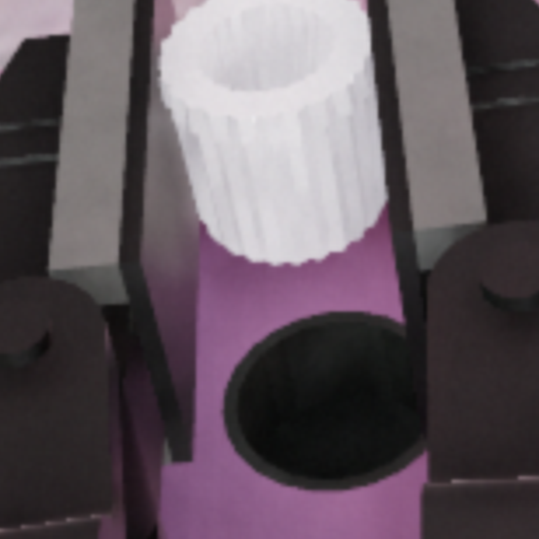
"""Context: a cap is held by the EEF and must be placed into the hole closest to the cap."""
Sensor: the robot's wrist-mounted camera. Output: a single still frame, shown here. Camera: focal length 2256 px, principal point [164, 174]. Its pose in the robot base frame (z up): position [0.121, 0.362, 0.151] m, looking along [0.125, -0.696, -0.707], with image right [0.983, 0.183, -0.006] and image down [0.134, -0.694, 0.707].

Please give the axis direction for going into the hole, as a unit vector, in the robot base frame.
[0.36, -0.93, 0.00]
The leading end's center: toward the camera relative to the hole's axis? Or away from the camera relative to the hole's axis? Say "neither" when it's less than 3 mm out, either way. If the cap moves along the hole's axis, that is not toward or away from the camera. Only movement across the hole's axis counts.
Away
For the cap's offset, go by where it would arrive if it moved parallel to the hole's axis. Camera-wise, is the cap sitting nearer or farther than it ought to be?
farther
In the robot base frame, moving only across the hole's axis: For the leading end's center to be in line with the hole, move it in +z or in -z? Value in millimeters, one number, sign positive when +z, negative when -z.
7.9
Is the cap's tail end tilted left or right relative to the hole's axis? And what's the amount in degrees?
Right, 1°
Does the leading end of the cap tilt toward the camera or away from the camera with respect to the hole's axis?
Toward
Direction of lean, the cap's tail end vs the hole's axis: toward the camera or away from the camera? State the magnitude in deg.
Away, 4°
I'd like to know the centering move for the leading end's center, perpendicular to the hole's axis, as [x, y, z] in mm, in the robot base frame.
[0.8, 0.3, 7.9]
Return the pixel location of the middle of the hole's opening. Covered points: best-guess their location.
[335, 398]
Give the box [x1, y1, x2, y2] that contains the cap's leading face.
[203, 145, 390, 274]
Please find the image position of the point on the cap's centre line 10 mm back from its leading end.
[278, 116]
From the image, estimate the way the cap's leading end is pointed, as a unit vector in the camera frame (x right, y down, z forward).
[0.18, 0.74, 0.65]
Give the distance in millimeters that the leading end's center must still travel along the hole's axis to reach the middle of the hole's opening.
15.5 mm
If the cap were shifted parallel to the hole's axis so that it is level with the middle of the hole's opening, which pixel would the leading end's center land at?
[322, 329]
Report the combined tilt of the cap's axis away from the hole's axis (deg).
4°
